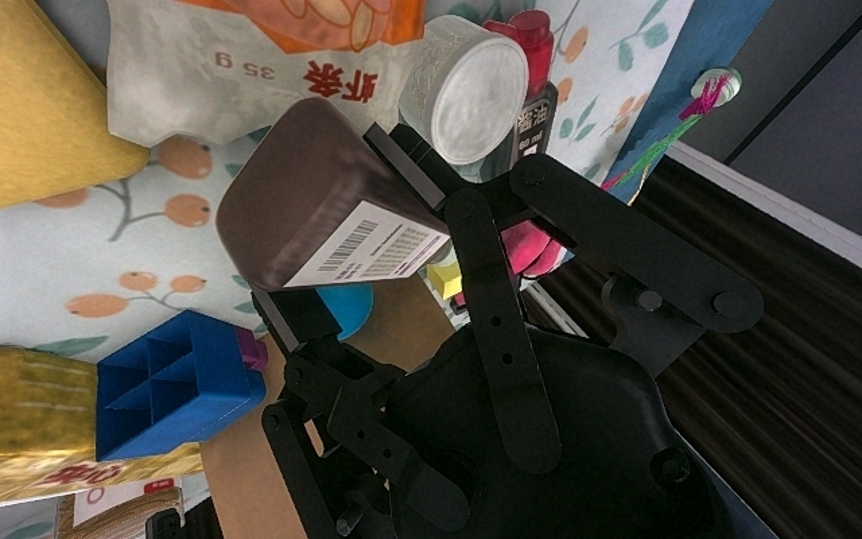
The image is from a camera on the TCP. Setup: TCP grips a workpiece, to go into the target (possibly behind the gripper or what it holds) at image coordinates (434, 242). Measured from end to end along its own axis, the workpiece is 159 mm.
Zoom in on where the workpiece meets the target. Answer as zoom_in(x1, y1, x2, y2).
zoom_in(250, 120, 520, 390)
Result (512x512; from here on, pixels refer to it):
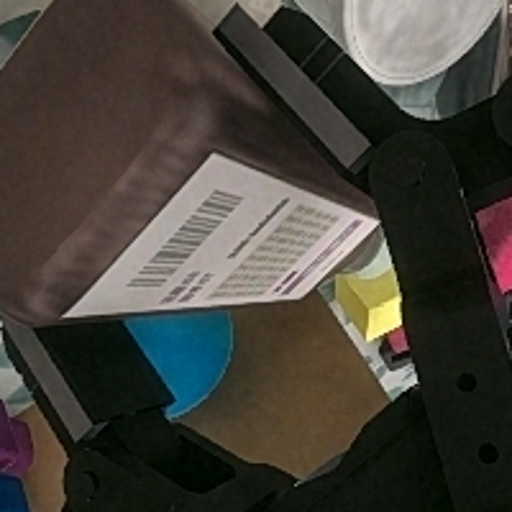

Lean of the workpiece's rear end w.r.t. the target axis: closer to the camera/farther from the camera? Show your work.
If it were straight, the workpiece would be seen about 38° from end-on
It's seen about 19° from end-on
Its rear end leans 38 - 19 = 19° closer to the camera, so its leading end points farther from the camera
Answer: closer

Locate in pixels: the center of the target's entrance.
(349, 232)

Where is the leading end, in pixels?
(344, 230)

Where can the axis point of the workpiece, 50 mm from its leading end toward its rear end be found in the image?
(301, 215)

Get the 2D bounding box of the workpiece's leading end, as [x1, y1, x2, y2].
[310, 193, 379, 266]

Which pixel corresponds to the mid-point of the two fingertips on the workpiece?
(143, 175)

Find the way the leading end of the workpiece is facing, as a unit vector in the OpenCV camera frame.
[0.31, 0.01, 0.95]

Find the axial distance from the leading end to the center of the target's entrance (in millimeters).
8.7 mm

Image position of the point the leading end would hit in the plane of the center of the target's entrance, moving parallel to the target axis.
(355, 233)
